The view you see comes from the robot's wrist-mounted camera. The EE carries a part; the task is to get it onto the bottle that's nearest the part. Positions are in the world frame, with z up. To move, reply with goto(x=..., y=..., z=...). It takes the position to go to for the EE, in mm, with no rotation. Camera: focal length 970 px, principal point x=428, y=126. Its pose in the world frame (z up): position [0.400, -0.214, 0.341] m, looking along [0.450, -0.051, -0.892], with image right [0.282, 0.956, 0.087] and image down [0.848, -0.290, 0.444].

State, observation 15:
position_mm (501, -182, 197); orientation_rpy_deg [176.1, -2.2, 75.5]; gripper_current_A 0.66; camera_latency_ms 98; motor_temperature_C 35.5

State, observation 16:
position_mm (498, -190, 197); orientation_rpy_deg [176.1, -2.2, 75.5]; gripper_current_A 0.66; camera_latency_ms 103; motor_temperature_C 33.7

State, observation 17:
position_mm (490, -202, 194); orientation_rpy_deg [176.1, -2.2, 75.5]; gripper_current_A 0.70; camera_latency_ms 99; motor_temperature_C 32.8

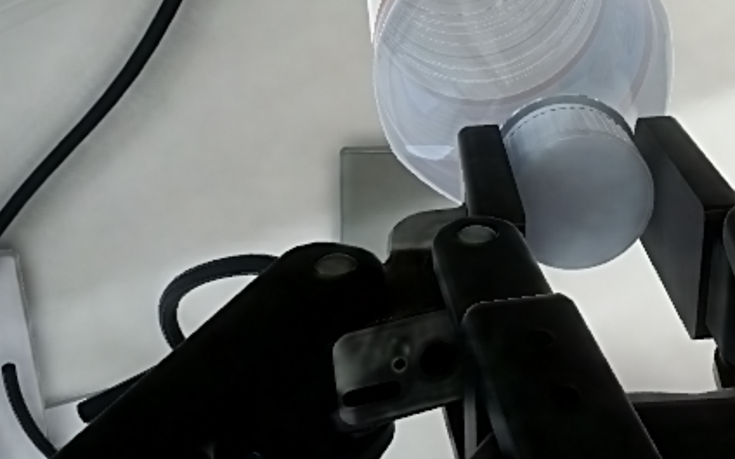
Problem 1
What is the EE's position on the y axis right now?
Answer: -202

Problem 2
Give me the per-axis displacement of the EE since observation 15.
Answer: (-11, -20, -3)

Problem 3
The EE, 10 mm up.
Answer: goto(x=490, y=-202, z=204)

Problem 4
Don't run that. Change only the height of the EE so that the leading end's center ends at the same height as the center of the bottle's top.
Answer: goto(x=490, y=-202, z=185)
